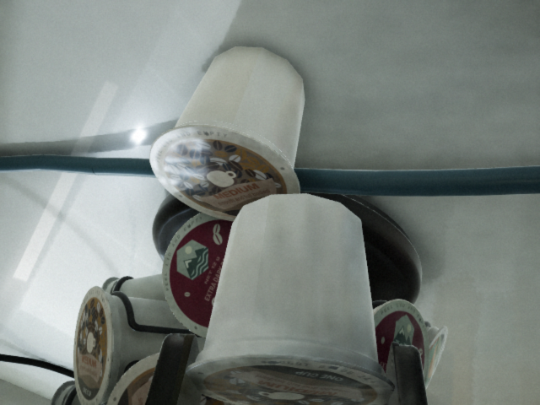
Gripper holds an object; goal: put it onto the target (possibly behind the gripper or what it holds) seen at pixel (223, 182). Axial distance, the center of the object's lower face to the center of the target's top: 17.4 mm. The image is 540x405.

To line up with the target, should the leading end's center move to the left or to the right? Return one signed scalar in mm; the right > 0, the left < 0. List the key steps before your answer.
Leading end at [297, 227], target at [223, 182]
Gap along the axis ≈ 17.4 mm
Pushed straight on, it lands at [309, 179]
Its miss has a component of 81.8 px to the right
Scale that way ≈ 3.18 px/mm
Offset = 81.8 / 3.18 = 25.7 mm
Answer: -25.7

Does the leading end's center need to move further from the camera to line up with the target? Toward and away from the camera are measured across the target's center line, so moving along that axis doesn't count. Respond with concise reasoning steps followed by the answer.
Leading end at [297, 227], target at [223, 182]
Gap along the axis ≈ 17.4 mm
Pushed straight on, it lands at [309, 179]
Its miss has a component of 26.7 px nearer to the camera
Scale that way ≈ 1.83 px/mm
Offset = 26.7 / 1.83 = 14.6 mm
Answer: yes

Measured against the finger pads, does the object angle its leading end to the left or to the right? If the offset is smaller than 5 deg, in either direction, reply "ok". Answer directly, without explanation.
ok
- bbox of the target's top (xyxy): [149, 128, 298, 225]
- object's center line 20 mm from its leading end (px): [293, 292]
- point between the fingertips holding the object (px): [290, 351]
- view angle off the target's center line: 57 deg
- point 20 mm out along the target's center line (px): [205, 234]
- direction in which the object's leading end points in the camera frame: [0.08, -0.84, 0.54]
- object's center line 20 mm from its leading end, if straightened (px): [282, 290]
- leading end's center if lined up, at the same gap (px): [207, 226]
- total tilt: 9 deg
